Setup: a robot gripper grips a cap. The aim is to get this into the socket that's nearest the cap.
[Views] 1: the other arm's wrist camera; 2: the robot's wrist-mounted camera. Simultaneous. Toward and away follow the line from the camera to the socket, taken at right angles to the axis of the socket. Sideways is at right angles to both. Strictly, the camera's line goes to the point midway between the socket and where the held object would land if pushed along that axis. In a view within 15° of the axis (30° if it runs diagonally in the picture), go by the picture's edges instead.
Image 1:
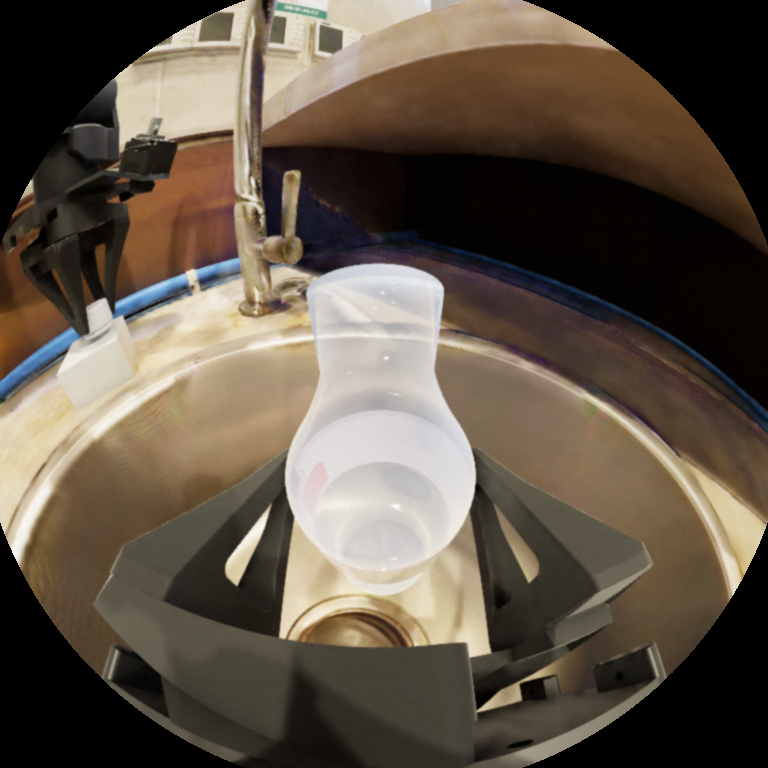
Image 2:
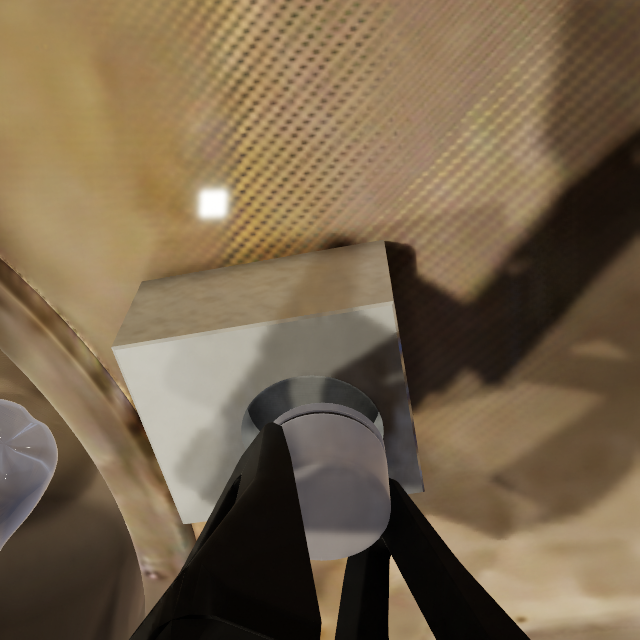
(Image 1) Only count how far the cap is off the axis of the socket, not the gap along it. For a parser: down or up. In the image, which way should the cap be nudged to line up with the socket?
down

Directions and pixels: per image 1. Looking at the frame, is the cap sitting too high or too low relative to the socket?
Too high

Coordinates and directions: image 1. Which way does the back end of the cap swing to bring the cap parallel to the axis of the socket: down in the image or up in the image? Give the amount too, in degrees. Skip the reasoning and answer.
Up, 1°
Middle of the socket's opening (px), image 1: [96, 335]
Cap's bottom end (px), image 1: [99, 330]
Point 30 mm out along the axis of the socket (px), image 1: [83, 302]
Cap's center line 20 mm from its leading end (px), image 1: [91, 308]
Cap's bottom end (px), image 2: [323, 451]
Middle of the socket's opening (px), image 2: [312, 433]
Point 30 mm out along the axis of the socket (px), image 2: [309, 524]
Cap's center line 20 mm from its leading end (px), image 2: [321, 510]
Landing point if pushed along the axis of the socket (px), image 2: [323, 445]
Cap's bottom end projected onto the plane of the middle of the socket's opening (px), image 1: [100, 332]
